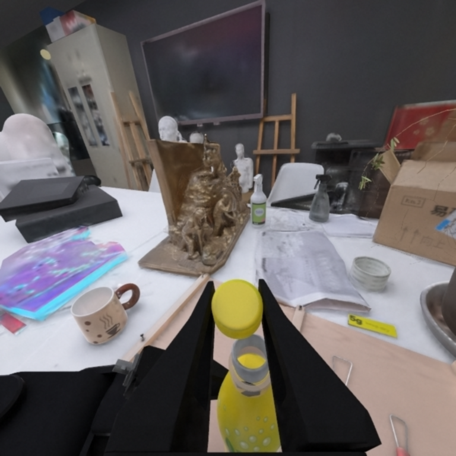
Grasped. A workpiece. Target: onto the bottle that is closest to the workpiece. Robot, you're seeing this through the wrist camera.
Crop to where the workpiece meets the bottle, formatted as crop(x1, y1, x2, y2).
crop(190, 280, 320, 410)
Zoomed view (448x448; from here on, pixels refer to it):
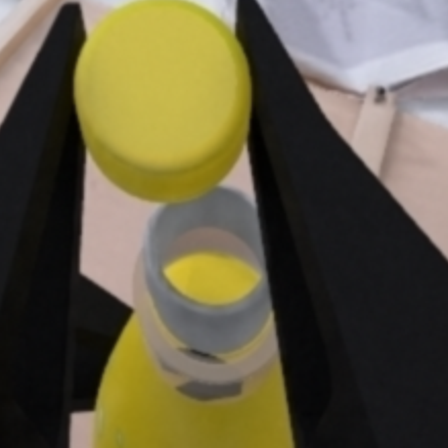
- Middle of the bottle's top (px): (210, 241)
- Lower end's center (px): (164, 109)
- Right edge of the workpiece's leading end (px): (248, 108)
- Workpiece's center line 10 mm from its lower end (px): (162, 91)
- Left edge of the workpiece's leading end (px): (81, 110)
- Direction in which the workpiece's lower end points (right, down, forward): [0.07, 0.65, 0.76]
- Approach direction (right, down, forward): [0.07, 0.88, 0.47]
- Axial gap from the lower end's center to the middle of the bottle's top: 27.4 mm
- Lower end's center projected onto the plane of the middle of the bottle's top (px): (170, 198)
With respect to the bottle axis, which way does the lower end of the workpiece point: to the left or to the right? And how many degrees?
Left, 1 degree
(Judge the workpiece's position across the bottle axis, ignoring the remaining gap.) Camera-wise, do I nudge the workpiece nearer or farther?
nearer
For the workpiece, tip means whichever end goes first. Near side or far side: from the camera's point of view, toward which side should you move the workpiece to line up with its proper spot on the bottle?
Near side
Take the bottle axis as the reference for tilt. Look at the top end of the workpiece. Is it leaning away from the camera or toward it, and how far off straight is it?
Toward the camera, 21 degrees
